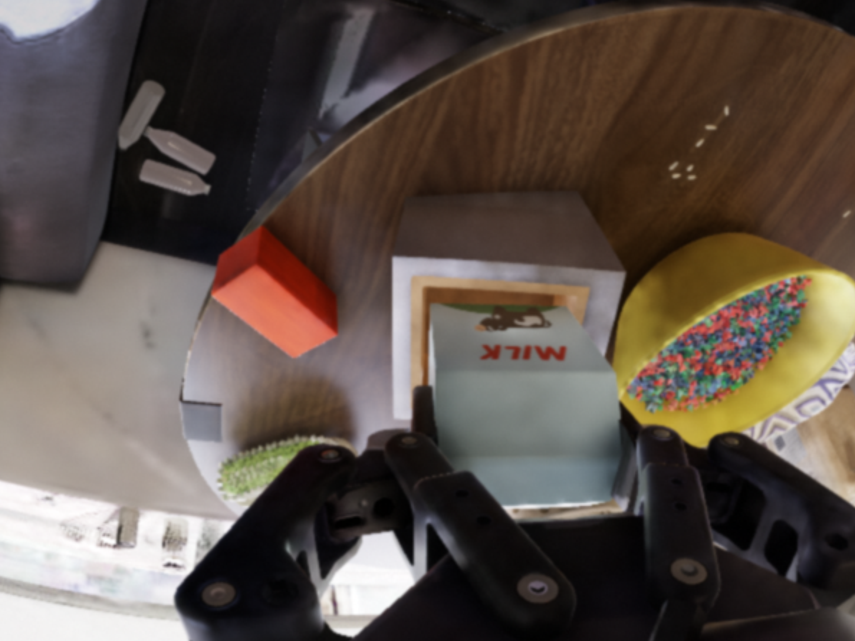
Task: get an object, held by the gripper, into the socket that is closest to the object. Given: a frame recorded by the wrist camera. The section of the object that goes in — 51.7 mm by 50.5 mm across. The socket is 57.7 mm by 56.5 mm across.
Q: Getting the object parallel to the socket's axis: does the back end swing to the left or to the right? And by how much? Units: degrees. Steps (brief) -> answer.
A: Leading end at (495, 365)
50 mm back along its center line: (517, 440)
If it were straight, that would be at (503, 463)
The difference has a component of 14.9 px to the right
At about 3.25 px/mm, that's 14.9 / 3.25 = 4.6 mm
Its back end leans asin(4.6 / 50) = 5° that way, so its leading end points to the left
So: Left, 5°
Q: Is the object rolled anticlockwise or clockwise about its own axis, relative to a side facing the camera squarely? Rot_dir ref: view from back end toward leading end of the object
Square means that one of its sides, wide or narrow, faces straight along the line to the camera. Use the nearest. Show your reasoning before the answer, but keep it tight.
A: Across its leading end, its midline runs from (428, 364) to (559, 365)
Square to the camera, that would run from (431, 384) to (559, 346)
So it's rolled about 19° clockwise
So: Clockwise
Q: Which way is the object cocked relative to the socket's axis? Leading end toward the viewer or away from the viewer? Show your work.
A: If it were straight, the object would be seen about 38° from end-on
It's seen about 28° from end-on
Its back end leans 38 - 28 = 10° toward the viewer, so its leading end points away from the viewer
So: Away
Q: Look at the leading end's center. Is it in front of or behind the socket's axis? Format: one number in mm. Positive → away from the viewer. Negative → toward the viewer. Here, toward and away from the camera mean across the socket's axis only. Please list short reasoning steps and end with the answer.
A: Leading end at (495, 365), socket at (494, 352)
Gap along the axis ≈ 6.7 mm
Pushed straight in, it lands at (494, 354)
Its miss has a component of 2.0 px away from the viewer
Scale that way ≈ 2.03 px/mm
Offset = 2.0 / 2.03 = 1.0 mm
So: 1.0
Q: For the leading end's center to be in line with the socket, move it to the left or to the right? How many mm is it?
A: Left, 0.1 mm
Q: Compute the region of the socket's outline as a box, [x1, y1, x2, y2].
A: [419, 286, 578, 408]
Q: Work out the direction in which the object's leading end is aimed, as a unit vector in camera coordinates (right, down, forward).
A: [-0.02, -0.43, 0.90]
